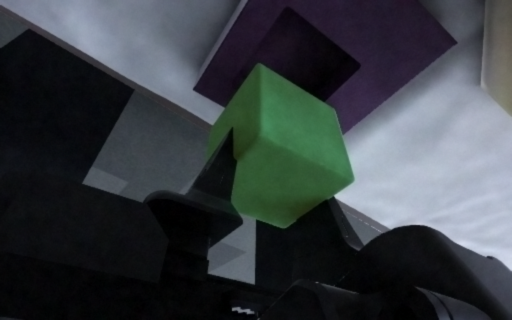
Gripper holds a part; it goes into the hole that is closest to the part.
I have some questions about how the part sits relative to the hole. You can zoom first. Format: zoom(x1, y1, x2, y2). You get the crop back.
zoom(100, 0, 380, 280)
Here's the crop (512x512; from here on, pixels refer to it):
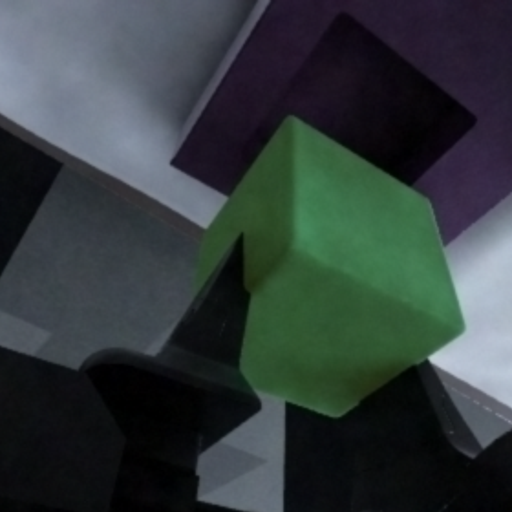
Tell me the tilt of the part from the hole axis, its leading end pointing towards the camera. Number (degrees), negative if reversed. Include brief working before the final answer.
If it were straight, the part would be seen about 38° from end-on
It's seen about 39° from end-on
Its tail end leans 39 - 38 = 1° farther from the camera, so its leading end points closer to the camera
Final answer: +1
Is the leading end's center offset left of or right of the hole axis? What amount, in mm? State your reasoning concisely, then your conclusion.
Leading end at (312,216), hole at (353,139)
Gap along the axis ≈ 16.4 mm
Pushed straight in, it lands at (311,190)
Its miss has a component of 46.5 px left
Scale that way ≈ 2.72 px/mm
Offset = 46.5 / 2.72 = 17.1 mm
Final answer: 17.1 mm left
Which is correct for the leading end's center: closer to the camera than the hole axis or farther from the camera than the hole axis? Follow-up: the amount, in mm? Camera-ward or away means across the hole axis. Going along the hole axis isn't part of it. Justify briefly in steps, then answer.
Leading end at (312,216), hole at (353,139)
Gap along the axis ≈ 16.4 mm
Pushed straight in, it lands at (311,190)
Its miss has a component of 46.0 px farther from the camera
Scale that way ≈ 2.33 px/mm
Offset = 46.0 / 2.33 = 19.7 mm
Final answer: 19.7 mm farther
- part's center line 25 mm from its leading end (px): (314,264)
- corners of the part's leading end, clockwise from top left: (289,110), (430,198), (329,293), (202,233)
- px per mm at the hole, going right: 2.9
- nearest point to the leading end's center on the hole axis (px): (357,164)
